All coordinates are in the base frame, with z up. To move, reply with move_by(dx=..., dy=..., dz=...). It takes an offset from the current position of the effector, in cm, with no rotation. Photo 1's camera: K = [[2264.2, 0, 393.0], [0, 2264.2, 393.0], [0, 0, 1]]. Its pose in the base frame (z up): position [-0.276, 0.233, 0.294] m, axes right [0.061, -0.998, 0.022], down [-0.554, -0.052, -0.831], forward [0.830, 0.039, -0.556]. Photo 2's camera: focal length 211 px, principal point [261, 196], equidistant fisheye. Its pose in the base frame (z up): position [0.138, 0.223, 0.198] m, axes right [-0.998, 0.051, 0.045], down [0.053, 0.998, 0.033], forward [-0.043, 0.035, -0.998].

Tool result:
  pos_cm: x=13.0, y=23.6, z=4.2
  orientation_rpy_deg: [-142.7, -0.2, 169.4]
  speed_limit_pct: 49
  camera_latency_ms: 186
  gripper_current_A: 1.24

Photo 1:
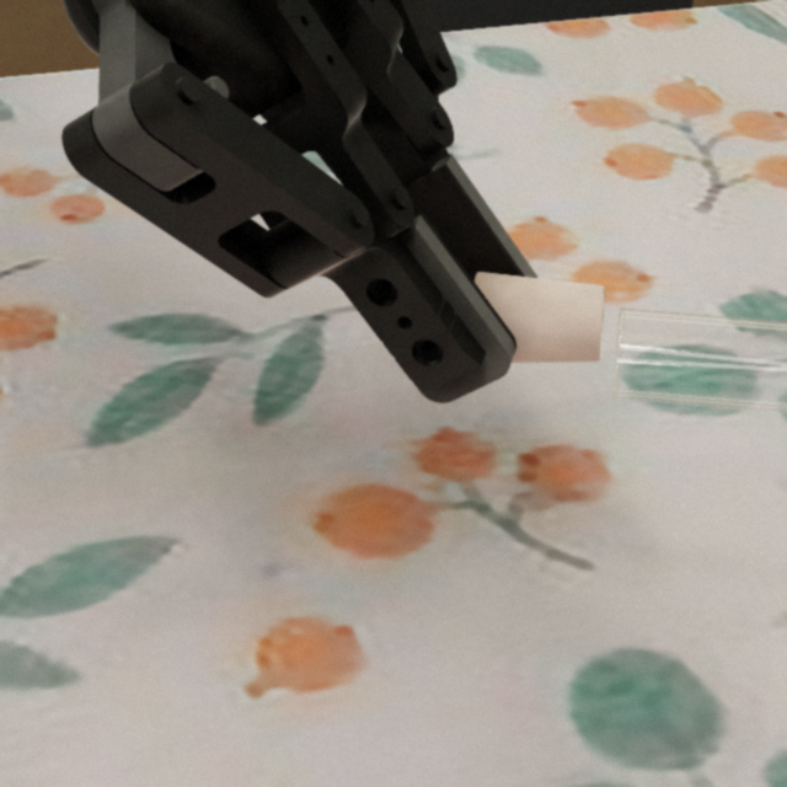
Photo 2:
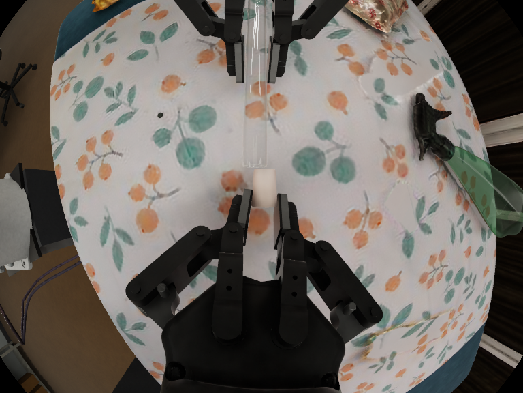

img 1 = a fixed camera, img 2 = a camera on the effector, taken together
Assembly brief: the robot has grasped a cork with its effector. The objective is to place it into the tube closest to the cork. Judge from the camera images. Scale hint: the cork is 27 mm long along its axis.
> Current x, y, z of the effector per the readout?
x=13.0, y=23.6, z=4.2
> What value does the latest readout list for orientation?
[-142.7, -0.2, 169.4]
